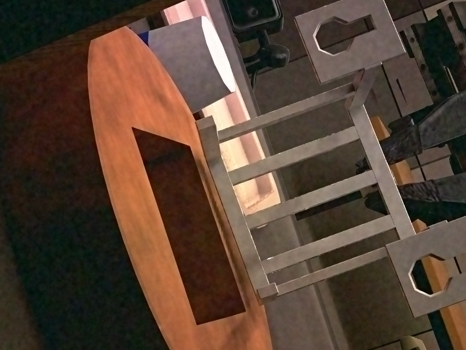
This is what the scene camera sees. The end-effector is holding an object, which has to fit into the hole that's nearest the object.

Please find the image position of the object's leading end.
(229,220)
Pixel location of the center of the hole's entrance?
(193,225)
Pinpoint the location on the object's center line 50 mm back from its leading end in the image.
(349,176)
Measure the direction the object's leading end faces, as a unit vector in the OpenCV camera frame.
[-0.94, 0.34, 0.00]
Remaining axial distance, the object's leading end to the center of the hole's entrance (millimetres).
11.5 mm
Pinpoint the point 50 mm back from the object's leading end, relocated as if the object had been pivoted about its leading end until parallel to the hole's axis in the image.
(350,175)
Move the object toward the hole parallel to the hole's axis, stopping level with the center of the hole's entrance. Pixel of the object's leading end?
(202,229)
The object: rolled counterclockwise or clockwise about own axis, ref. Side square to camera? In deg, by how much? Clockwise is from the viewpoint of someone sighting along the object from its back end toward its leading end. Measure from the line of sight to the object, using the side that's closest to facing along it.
Clockwise, 6.4 deg
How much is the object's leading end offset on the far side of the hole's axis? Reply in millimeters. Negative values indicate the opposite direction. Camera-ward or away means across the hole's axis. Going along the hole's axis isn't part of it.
11.6
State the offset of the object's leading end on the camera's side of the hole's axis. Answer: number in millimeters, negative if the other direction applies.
-11.6
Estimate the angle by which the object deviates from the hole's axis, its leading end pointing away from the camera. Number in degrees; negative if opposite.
-13.3
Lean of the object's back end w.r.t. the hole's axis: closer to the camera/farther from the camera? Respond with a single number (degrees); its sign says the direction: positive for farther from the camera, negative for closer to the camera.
13.3
